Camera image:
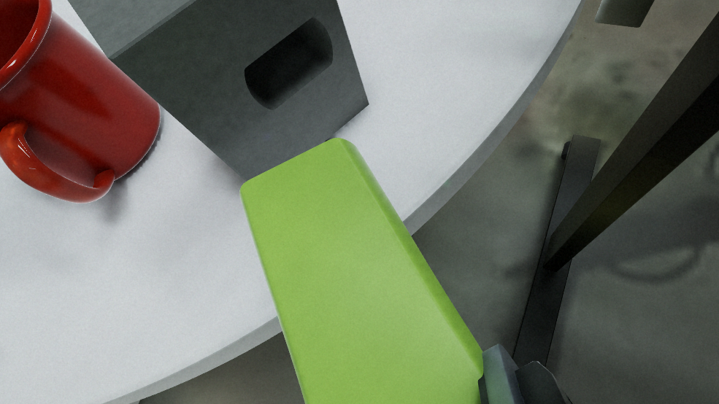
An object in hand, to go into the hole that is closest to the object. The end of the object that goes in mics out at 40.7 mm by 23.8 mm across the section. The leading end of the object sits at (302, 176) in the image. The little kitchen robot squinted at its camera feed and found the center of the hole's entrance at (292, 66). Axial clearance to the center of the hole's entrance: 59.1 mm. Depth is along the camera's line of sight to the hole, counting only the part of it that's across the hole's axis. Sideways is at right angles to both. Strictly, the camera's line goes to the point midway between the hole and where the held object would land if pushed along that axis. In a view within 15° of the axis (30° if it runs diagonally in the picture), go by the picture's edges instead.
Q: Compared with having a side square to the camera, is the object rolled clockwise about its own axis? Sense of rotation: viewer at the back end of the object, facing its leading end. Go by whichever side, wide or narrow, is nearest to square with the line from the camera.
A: no
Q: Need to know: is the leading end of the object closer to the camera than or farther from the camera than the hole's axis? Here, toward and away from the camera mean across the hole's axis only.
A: closer
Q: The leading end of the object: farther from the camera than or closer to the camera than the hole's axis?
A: closer
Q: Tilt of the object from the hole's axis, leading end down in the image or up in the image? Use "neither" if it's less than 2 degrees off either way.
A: up
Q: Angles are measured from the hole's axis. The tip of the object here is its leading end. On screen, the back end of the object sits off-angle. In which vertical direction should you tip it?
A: Up
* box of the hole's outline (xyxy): [244, 19, 332, 108]
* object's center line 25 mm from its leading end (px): (334, 247)
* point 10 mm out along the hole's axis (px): (305, 77)
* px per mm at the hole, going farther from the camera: 1.9
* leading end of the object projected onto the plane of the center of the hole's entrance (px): (215, 82)
